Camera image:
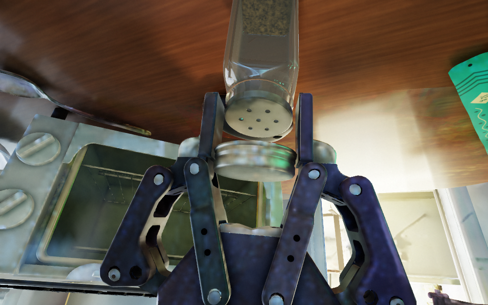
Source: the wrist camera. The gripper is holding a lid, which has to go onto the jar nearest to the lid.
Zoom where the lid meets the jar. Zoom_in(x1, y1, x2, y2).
zoom_in(200, 60, 320, 180)
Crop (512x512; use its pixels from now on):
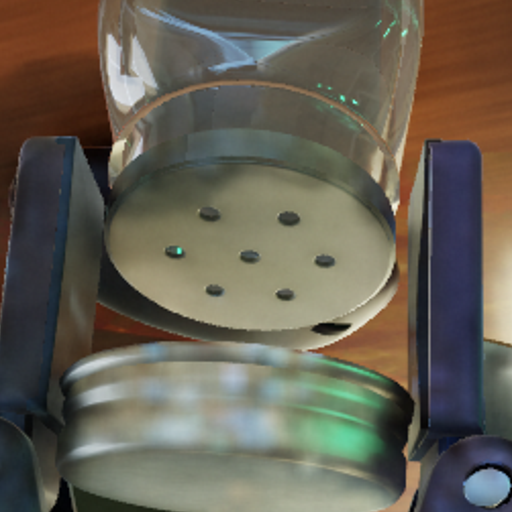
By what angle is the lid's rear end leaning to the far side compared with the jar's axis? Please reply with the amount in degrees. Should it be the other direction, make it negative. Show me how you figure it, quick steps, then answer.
If it were straight, the lid would be seen about 64° from end-on
It's seen about 74° from end-on
Its rear end leans 74 - 64 = 10° to the far side, so its leading end points to the near side
Answer: 10
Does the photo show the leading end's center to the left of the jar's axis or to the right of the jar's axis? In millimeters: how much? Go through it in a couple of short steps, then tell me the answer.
Leading end at [238, 399], jar at [248, 258]
Gap along the axis ≈ 23.7 mm
Pushed straight on, it lands at [245, 248]
Its miss has a component of 3.0 px left
Scale that way ≈ 7.09 px/mm
Offset = 3.0 / 7.09 = 0.4 mm
Answer: 0.4 mm left
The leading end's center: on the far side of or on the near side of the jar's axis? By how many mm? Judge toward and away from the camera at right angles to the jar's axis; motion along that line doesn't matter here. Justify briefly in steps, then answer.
Leading end at [238, 399], jar at [248, 258]
Gap along the axis ≈ 23.7 mm
Pushed straight on, it lands at [245, 248]
Its miss has a component of 9.8 px to the near side
Scale that way ≈ 4.02 px/mm
Offset = 9.8 / 4.02 = 2.4 mm
Answer: 2.4 mm to the near side
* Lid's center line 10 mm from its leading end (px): [234, 474]
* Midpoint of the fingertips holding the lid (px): [250, 156]
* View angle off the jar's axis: 56 degrees
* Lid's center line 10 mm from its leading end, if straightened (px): [235, 470]
